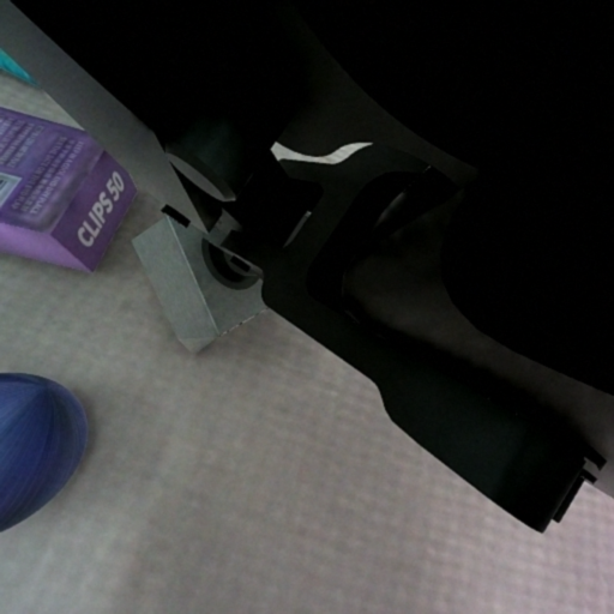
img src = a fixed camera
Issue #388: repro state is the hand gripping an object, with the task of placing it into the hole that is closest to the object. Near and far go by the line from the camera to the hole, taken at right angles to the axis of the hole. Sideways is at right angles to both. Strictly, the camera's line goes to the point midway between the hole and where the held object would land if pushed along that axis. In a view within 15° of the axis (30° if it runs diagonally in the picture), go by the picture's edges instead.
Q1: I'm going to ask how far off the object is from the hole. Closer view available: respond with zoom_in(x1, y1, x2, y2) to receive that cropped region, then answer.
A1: zoom_in(190, 200, 310, 320)
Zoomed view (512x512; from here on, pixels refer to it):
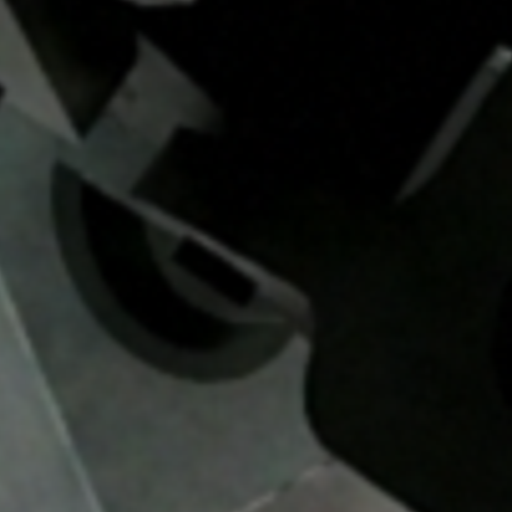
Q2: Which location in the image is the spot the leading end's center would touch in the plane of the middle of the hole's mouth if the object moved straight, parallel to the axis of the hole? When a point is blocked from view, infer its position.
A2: (196, 230)
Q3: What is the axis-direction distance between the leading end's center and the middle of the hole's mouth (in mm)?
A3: 6.3 mm
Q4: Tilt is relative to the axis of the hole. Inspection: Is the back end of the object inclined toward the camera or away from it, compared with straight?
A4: The back end is inclined 7.2° toward the camera.
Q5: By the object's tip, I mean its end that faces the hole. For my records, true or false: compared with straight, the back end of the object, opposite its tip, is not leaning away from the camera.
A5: True
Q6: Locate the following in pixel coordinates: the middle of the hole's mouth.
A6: (195, 227)
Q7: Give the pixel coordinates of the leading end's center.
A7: (233, 216)
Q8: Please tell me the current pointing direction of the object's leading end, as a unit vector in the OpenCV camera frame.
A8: [-0.70, -0.04, 0.71]
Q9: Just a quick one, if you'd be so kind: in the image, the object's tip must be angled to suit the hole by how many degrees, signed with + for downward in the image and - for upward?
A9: +5.4°
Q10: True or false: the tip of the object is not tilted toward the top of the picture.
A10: False
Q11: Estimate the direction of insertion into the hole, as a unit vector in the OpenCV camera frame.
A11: [-0.75, 0.10, 0.65]
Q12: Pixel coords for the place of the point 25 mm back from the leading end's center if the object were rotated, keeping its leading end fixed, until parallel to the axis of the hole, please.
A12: (408, 152)
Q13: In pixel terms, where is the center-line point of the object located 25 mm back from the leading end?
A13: (392, 188)
